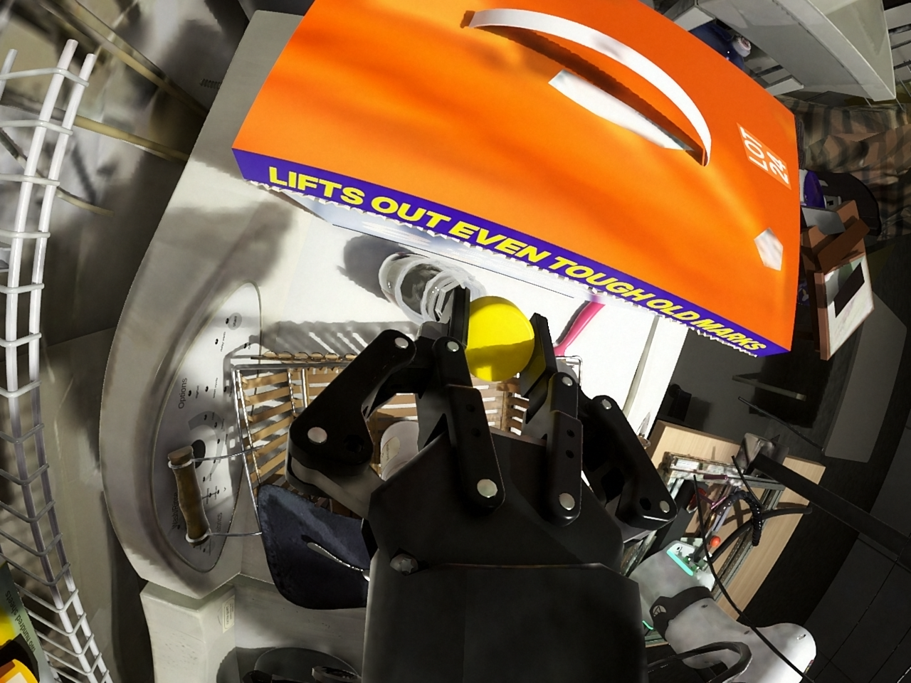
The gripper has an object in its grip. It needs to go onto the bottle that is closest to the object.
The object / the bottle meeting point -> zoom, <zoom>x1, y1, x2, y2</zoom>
<zoom>400, 240, 560, 400</zoom>
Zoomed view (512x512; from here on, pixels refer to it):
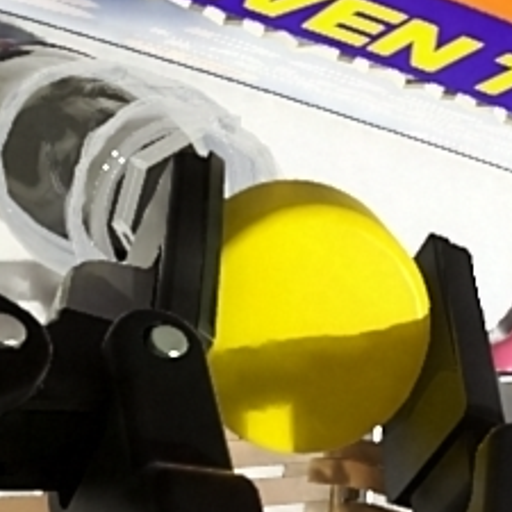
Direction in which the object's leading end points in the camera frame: [-0.11, -0.30, 0.95]
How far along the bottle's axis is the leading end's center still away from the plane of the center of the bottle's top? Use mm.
Can't tell exactly when looking along the axis: roughly 19 to 43 mm. A look from the side would help.
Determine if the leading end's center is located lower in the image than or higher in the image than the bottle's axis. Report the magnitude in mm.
Lower, 8.6 mm
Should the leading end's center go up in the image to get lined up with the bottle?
Yes
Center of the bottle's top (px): (212, 218)
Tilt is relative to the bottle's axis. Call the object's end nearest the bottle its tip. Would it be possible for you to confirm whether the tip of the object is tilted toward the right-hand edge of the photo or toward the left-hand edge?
It is tilted toward the right-hand edge.
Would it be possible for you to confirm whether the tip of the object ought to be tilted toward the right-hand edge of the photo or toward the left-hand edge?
It ought to be tilted toward the left-hand edge.
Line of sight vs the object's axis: 20°
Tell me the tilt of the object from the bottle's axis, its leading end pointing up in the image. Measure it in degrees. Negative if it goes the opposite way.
7
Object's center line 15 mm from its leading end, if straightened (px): (317, 319)
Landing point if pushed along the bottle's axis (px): (242, 269)
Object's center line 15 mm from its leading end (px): (311, 332)
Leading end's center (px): (289, 300)
